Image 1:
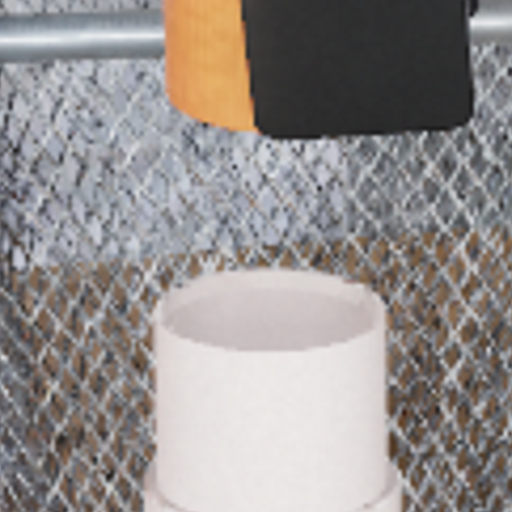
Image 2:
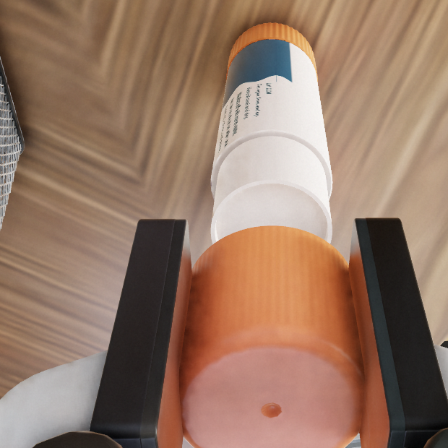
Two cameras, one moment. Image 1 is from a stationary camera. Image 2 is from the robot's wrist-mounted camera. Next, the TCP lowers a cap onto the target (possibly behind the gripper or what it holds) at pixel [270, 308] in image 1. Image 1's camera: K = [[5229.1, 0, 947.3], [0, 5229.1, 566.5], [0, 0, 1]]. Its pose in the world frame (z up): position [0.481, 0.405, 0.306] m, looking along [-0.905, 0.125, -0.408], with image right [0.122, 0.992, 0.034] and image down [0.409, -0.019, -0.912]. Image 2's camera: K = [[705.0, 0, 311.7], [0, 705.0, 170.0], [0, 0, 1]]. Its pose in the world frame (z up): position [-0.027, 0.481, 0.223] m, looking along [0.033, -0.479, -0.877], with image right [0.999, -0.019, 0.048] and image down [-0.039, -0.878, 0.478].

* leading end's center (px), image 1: (302, 90)
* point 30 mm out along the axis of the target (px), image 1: (264, 33)
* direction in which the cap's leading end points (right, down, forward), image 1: [-0.02, 0.91, 0.41]
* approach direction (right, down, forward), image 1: [-0.03, 0.91, 0.41]
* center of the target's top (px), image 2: (271, 233)
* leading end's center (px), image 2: (271, 294)
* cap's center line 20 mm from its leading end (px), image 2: (271, 386)
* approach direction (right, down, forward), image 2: [-0.05, -0.48, 0.88]
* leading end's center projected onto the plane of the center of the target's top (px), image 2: (271, 217)
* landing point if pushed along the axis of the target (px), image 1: (306, 308)
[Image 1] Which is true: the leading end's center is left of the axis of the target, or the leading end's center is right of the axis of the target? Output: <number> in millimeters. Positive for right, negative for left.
3.8
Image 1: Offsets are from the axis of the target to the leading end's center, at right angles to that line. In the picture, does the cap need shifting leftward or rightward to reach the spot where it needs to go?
It needs shifting leftward.
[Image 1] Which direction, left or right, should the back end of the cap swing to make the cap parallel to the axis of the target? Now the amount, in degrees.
right, 1°
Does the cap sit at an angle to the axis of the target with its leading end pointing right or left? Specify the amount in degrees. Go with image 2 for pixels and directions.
0°
